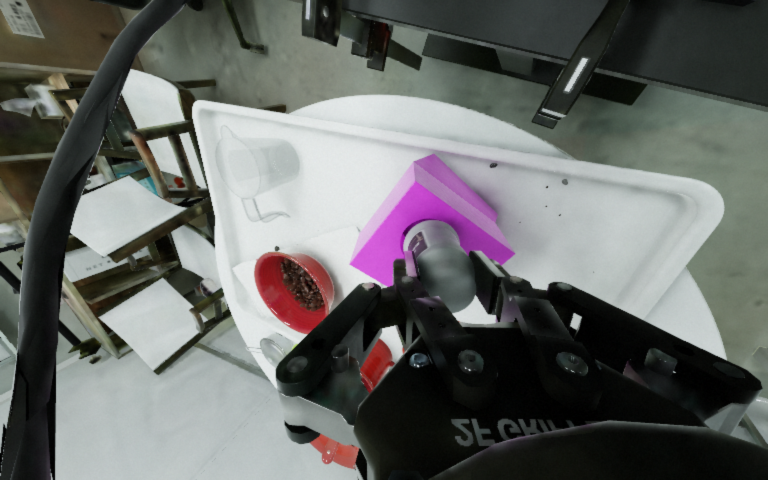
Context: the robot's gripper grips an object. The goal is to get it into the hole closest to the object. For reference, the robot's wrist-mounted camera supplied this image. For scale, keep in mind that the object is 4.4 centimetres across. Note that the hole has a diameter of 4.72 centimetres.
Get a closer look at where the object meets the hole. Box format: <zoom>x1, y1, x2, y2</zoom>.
<zoom>340, 160, 510, 330</zoom>
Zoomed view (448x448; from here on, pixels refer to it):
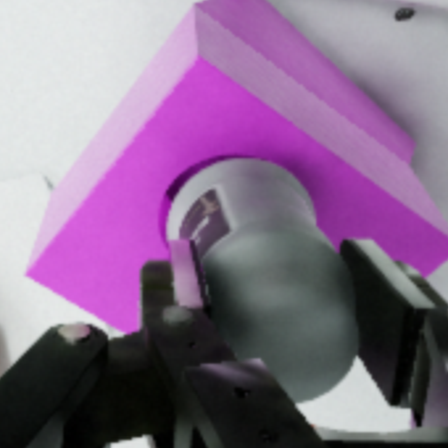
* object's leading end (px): (239,227)
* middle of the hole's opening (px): (231,220)
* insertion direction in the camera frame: [0.08, -0.51, 0.86]
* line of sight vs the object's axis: 23.2°
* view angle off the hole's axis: 31.5°
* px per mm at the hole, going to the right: 3.2
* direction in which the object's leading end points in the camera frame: [0.02, -0.34, 0.94]
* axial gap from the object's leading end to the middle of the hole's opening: 12.7 mm
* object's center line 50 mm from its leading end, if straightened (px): (256,337)
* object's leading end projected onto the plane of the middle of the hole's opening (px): (236,206)
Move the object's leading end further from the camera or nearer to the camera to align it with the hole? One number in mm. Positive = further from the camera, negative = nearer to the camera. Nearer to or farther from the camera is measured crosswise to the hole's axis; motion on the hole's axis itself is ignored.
5.0
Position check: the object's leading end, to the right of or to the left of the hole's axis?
right
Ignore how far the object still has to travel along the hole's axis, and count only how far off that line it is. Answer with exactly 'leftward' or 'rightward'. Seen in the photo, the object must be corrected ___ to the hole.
leftward
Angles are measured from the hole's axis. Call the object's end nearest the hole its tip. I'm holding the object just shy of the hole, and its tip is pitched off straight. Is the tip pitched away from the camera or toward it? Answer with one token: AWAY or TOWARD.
AWAY
